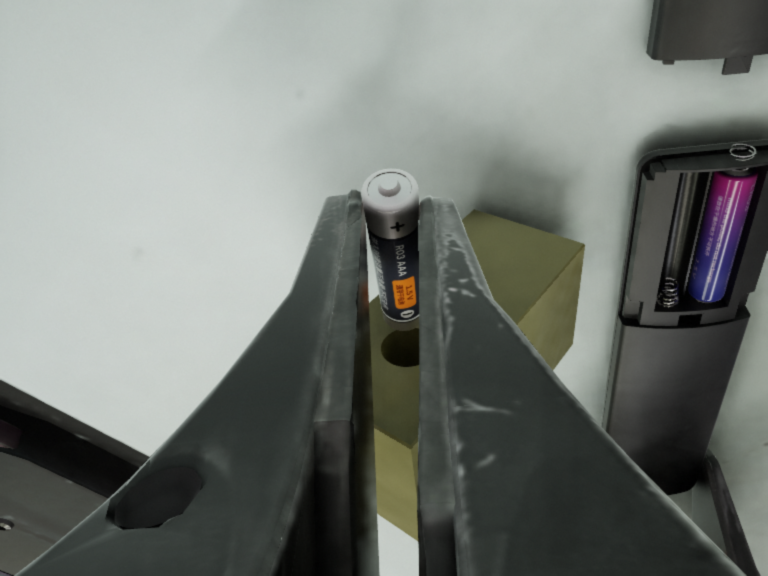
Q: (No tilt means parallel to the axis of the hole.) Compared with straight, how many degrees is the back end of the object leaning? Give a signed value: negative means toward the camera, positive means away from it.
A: -17.1°
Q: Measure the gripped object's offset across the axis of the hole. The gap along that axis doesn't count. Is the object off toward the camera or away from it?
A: away
